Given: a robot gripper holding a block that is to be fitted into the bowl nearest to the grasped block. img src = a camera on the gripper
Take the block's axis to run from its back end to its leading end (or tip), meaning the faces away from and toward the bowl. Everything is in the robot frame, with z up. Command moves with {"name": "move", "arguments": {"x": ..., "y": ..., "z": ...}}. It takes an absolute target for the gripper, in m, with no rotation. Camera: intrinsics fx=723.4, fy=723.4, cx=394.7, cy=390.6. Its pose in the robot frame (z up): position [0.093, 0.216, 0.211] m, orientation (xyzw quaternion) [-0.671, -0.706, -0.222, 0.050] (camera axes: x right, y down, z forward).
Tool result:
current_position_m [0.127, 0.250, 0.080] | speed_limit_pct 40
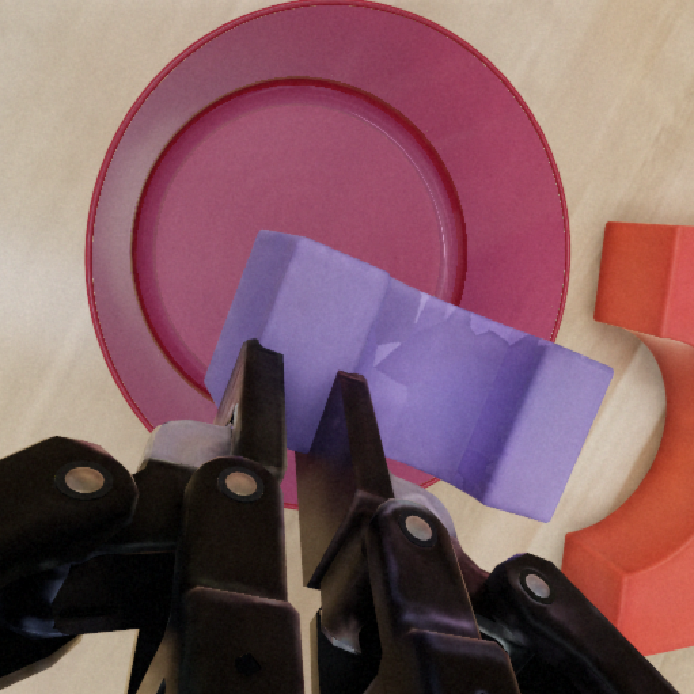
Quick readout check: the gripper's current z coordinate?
0.080
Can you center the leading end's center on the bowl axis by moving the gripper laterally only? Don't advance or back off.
{"name": "move", "arguments": {"x": 0.107, "y": 0.244, "z": 0.080}}
